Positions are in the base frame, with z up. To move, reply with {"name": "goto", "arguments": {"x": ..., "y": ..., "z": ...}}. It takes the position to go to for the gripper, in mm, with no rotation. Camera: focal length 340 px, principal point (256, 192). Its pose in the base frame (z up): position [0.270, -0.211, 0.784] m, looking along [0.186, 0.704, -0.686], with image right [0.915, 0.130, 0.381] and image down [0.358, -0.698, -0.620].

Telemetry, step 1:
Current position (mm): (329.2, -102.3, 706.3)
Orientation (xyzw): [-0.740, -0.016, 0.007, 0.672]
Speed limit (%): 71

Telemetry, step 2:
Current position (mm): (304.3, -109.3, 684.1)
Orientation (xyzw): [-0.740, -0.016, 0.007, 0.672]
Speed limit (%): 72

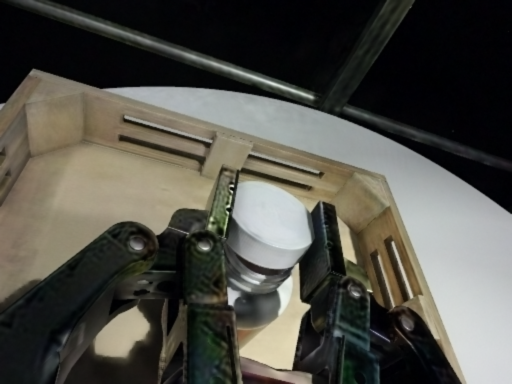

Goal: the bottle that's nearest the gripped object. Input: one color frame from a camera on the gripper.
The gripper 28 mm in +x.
{"name": "goto", "arguments": {"x": 332.3, "y": -109.3, "z": 684.1}}

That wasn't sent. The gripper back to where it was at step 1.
{"name": "goto", "arguments": {"x": 329.2, "y": -102.3, "z": 706.3}}

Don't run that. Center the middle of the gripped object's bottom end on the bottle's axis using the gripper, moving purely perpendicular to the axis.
{"name": "goto", "arguments": {"x": 309.4, "y": -106.2, "z": 684.1}}
